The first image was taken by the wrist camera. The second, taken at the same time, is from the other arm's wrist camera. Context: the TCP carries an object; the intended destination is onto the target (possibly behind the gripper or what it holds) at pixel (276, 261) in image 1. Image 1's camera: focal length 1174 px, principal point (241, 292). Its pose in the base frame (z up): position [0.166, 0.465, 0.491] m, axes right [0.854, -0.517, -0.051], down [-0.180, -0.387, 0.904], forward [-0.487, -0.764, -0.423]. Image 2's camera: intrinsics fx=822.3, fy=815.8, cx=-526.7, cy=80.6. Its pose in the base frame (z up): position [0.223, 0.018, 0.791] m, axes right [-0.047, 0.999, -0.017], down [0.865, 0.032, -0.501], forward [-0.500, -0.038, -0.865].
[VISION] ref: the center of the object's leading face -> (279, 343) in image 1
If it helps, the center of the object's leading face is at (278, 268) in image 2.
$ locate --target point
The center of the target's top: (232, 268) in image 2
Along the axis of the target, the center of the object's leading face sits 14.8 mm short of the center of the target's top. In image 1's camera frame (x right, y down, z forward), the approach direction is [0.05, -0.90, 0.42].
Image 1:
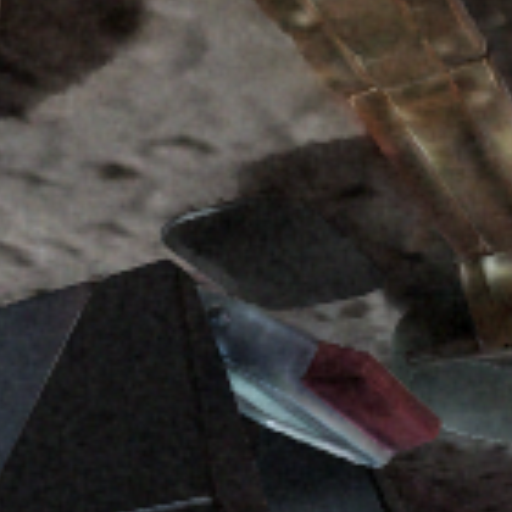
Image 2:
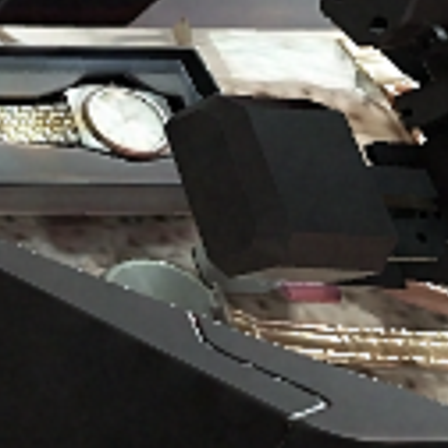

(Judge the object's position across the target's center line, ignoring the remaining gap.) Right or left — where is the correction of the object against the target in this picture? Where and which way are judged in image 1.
Left
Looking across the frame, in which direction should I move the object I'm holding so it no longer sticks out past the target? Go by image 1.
To the left.
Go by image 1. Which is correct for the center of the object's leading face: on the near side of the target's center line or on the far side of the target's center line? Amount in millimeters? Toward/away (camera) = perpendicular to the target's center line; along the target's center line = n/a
7.6 mm to the near side
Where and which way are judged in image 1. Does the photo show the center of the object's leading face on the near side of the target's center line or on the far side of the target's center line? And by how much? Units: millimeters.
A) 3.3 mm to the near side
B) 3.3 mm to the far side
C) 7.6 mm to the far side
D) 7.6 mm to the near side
D
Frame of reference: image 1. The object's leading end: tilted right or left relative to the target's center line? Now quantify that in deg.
24° right
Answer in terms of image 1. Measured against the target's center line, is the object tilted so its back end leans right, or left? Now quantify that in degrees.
24° left
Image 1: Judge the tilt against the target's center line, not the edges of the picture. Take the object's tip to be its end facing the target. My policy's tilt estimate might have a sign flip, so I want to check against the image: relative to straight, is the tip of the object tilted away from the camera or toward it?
The tip is tilted toward the camera.
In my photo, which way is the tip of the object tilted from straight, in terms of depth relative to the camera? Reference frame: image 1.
Toward the camera
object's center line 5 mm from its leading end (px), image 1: (260, 380)
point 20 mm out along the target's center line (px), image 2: (268, 254)
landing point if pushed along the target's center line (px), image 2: (250, 278)
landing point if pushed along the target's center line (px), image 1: (283, 234)
